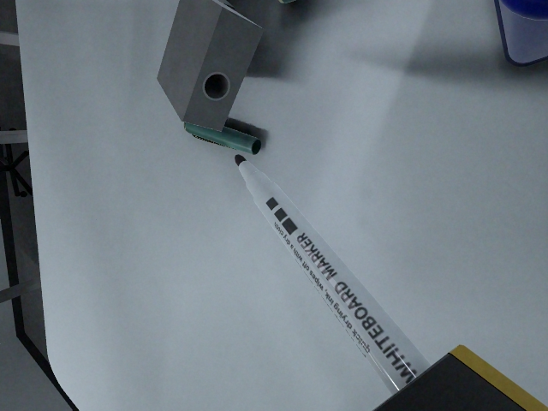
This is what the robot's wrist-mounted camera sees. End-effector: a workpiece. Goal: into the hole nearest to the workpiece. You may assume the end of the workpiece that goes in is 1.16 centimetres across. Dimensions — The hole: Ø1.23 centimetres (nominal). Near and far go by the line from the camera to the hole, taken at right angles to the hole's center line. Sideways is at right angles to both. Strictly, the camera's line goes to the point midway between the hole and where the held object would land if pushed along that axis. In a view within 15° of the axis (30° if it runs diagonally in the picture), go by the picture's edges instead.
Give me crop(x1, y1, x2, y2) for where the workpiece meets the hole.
crop(100, 20, 330, 250)
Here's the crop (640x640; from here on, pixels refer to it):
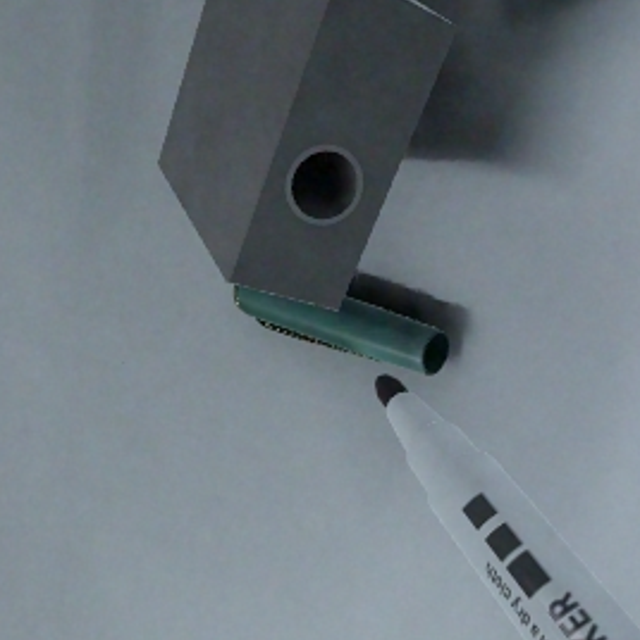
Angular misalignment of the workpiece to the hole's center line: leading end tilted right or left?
Left
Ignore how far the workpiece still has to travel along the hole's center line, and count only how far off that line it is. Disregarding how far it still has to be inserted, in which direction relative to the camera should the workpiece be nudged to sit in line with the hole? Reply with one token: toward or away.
toward
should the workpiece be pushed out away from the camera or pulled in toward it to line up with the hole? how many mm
pulled in toward the camera, 11.6 mm
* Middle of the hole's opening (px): (325, 186)
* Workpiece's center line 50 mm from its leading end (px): (538, 580)
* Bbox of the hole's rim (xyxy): [291, 151, 357, 219]
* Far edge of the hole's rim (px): (343, 211)
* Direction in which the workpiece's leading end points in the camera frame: [-0.48, -0.61, 0.63]
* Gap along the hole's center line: 36.9 mm
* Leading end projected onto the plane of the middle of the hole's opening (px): (306, 276)
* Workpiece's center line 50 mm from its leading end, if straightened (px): (528, 584)
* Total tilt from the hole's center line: 1.8 deg
